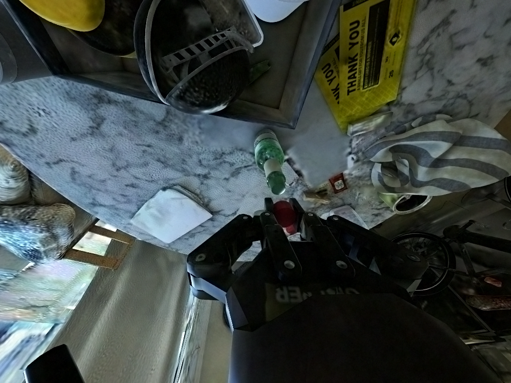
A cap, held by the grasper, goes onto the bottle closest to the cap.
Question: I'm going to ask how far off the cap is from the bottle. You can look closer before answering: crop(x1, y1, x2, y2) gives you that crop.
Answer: crop(220, 150, 320, 250)
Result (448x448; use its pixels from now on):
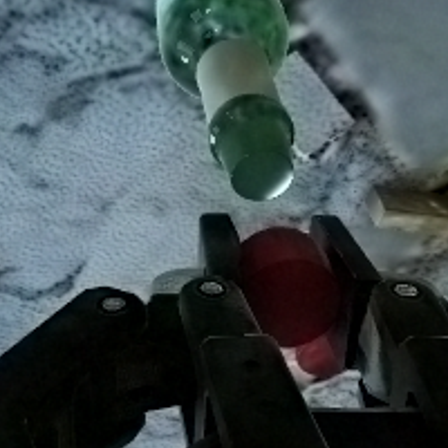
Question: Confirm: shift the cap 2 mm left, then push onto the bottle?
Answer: Not yet. That move goes the wrong way. Swing the cap's tail end 13 deg away from the camera, pivoting on its leading end. Shift the cap 2 mm right. Then push it straight on.
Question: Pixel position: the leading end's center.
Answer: [276, 269]
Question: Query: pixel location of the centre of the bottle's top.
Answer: [262, 176]
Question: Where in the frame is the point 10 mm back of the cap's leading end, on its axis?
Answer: [284, 293]
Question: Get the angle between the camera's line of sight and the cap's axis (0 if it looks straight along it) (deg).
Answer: 34 deg
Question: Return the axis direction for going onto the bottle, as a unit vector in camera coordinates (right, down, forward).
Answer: [-0.05, -0.62, 0.78]
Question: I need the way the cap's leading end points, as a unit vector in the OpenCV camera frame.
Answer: [0.00, -0.43, 0.90]
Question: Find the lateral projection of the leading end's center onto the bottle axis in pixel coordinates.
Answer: [286, 265]
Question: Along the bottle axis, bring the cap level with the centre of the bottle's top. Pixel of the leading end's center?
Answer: [254, 179]
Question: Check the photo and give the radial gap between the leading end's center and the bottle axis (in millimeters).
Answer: 2 mm
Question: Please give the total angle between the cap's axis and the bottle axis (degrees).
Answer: 13 deg
